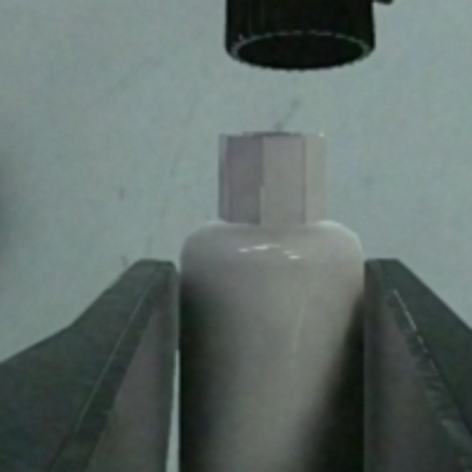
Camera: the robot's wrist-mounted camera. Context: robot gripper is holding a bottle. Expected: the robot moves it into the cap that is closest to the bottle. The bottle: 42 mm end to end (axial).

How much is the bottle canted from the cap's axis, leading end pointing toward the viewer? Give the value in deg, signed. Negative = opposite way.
15

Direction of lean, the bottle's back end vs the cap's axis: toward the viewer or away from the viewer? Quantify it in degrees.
15° away

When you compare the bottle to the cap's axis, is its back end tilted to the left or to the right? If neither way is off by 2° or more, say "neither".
neither

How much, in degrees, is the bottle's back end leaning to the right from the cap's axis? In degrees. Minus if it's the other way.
-1

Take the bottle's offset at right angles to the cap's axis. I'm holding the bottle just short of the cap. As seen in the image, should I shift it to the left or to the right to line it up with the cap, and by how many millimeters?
To the right, 3 mm

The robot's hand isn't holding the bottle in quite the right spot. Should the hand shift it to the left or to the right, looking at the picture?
It should shift it to the right.

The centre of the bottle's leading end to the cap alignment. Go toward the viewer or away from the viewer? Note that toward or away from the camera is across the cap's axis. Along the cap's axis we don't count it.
toward

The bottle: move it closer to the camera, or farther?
Closer

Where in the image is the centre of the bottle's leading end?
(272, 133)

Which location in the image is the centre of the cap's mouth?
(300, 52)

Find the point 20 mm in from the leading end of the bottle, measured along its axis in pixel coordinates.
(271, 319)

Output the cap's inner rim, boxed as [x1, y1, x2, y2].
[236, 33, 363, 69]

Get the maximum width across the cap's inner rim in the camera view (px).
127

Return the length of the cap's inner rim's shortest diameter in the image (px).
36

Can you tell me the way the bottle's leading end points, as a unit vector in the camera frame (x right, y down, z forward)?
[0.00, -1.00, 0.09]

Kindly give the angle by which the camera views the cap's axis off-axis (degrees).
74

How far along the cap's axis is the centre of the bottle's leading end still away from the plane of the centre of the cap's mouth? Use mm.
7 mm

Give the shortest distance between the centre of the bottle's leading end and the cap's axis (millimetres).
10
